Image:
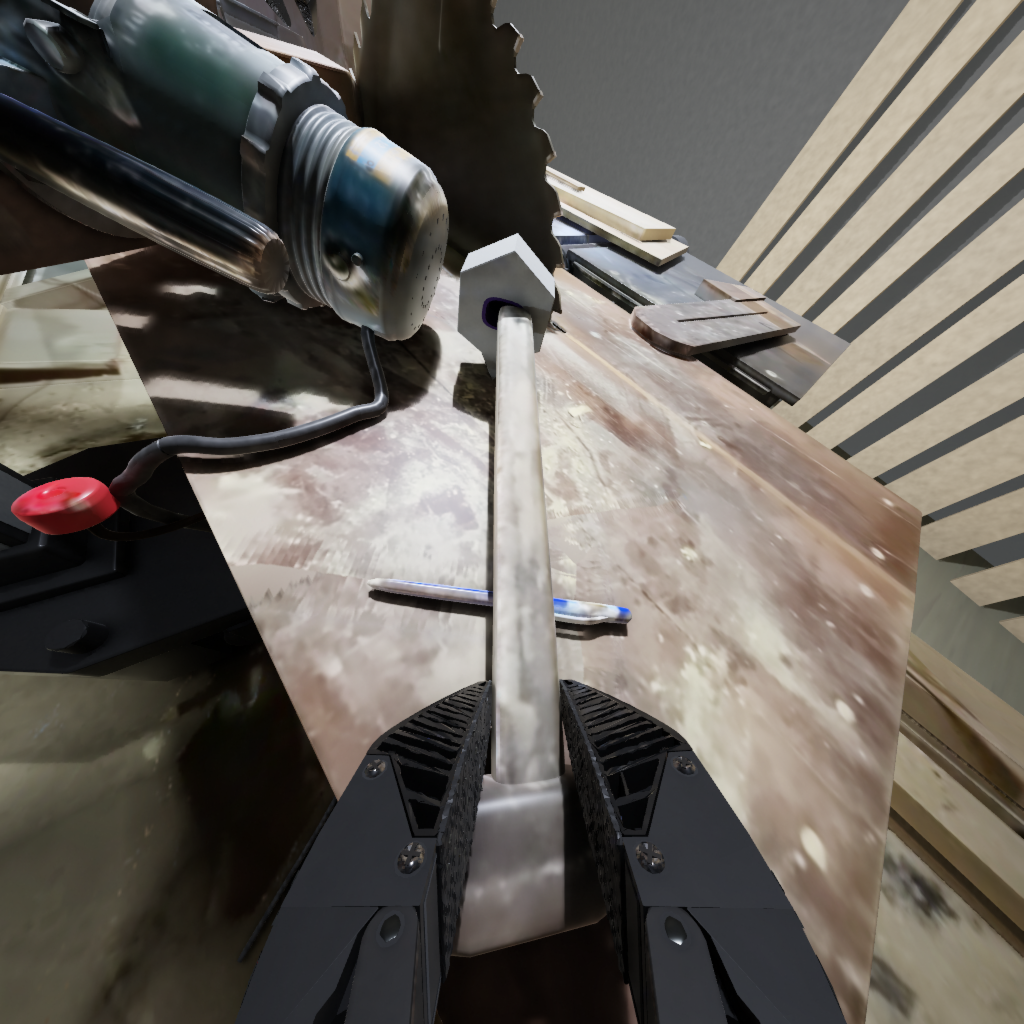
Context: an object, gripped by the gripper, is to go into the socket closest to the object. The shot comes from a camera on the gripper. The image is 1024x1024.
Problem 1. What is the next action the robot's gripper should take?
Tilt the object's back end 6° left and 7° towards the camera, pivoting on its leading end. Shift the object 8.5 mm left and 1.8 mm away from the camera. Then push it straight in.
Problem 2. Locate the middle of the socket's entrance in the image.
(503,315)
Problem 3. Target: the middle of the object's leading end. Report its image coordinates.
(514,317)
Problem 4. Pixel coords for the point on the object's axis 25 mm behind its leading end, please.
(515,337)
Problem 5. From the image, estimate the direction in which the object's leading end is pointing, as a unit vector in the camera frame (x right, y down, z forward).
[-0.02, -0.89, 0.45]
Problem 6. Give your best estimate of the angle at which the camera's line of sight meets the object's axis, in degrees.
30
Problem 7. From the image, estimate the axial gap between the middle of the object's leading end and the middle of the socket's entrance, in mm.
2.3
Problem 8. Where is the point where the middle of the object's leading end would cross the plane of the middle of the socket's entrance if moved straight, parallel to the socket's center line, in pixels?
(514,315)
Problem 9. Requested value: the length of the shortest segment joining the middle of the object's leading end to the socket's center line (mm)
8.7
